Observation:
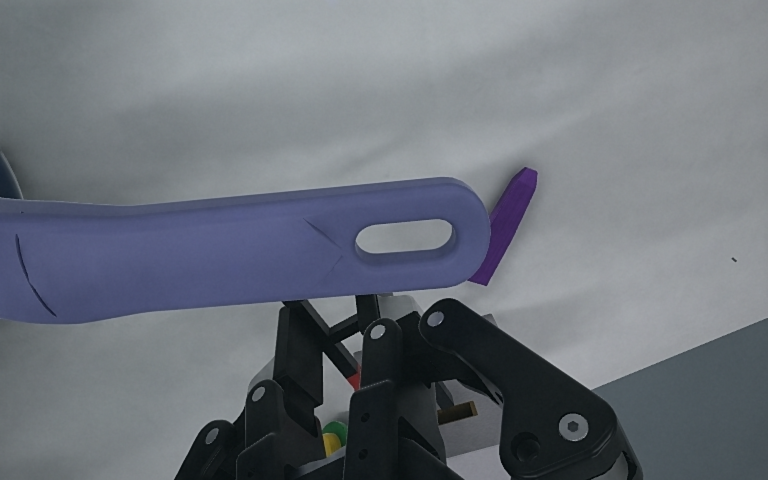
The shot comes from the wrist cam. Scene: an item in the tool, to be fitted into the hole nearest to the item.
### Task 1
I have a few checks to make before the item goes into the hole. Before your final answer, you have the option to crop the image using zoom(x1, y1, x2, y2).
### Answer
zoom(270, 220, 530, 480)
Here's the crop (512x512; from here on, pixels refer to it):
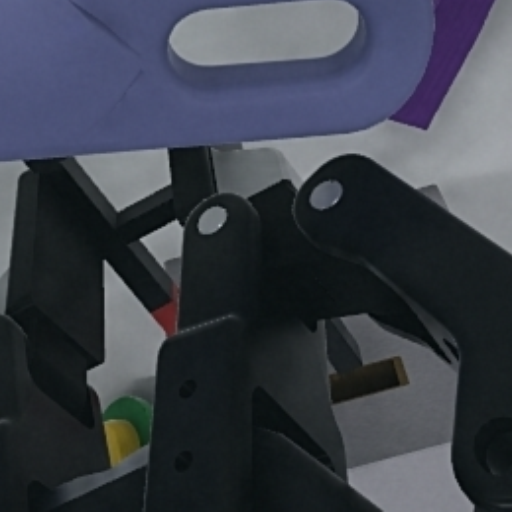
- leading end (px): [299, 383]
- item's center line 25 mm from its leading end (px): [245, 313]
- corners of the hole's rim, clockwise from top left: [259, 395], [392, 358], [400, 385], [263, 422]
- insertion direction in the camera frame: [0.28, 0.84, 0.46]
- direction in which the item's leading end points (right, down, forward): [0.51, 0.77, 0.38]
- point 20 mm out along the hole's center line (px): [308, 330]
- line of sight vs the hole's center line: 41°
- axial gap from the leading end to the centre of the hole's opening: 5.6 mm
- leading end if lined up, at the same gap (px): [323, 374]
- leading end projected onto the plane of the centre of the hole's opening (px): [305, 399]
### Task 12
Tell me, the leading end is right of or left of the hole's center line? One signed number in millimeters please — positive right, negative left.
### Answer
-5.9
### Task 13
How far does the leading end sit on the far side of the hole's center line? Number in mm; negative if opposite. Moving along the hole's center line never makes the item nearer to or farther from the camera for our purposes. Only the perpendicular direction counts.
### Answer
-0.2
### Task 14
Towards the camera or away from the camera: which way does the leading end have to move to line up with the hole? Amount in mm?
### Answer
0.2 mm away
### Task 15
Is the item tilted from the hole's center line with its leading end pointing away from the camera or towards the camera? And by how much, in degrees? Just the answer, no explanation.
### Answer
4° towards
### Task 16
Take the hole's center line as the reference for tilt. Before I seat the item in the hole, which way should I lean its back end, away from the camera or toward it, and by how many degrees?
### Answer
Toward the camera, by 4 degrees.
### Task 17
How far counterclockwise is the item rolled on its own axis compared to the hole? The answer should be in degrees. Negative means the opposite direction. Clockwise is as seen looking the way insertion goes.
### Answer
-1
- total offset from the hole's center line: 5.9 mm
